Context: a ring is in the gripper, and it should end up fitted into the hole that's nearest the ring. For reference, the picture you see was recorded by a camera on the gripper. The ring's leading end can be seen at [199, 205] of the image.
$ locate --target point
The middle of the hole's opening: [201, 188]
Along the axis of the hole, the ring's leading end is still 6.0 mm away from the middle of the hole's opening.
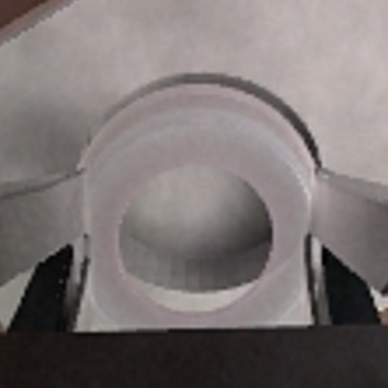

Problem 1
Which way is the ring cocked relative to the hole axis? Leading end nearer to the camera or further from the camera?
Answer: Further

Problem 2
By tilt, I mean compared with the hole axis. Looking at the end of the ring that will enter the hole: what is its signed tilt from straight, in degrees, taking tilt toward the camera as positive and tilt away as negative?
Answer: -12.8°

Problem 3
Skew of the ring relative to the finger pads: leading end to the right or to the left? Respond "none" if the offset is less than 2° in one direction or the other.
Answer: none

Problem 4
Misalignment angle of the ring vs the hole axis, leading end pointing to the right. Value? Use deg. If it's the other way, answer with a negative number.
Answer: -0.1
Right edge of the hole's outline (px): [322, 194]
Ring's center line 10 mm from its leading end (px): [197, 223]
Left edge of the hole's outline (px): [76, 182]
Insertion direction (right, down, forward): [-0.08, -0.30, 0.95]
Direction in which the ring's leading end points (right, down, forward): [-0.10, -0.08, 0.99]
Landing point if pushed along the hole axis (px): [200, 188]
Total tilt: 12.8°
